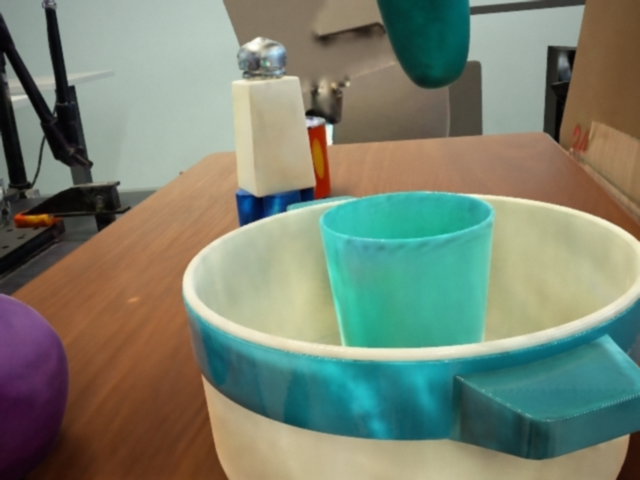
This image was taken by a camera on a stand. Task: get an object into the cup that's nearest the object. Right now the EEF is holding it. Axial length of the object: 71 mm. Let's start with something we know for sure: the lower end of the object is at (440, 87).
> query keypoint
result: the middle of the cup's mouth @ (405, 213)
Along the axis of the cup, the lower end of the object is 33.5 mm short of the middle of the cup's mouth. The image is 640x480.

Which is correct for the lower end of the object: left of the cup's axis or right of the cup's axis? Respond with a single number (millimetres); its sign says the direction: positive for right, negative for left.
11.0

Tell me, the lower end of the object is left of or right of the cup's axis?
right

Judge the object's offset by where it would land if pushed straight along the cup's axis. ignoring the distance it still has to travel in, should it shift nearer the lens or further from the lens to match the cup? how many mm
nearer the lens, 5.2 mm

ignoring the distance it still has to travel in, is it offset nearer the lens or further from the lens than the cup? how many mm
further from the lens, 5.2 mm

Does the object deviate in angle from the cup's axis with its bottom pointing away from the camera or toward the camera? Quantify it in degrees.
4° away

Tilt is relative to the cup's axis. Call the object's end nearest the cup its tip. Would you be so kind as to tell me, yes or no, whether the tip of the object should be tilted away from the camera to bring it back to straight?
No

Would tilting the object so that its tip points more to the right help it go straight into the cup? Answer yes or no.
no

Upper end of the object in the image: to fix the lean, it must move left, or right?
right
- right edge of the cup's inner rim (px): (490, 209)
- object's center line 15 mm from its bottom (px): (429, 31)
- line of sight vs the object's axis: 80°
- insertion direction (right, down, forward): [0.09, 0.95, 0.30]
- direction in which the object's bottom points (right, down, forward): [0.25, 0.91, 0.33]
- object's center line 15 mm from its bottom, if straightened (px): (438, 29)
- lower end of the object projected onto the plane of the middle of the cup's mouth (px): (444, 206)
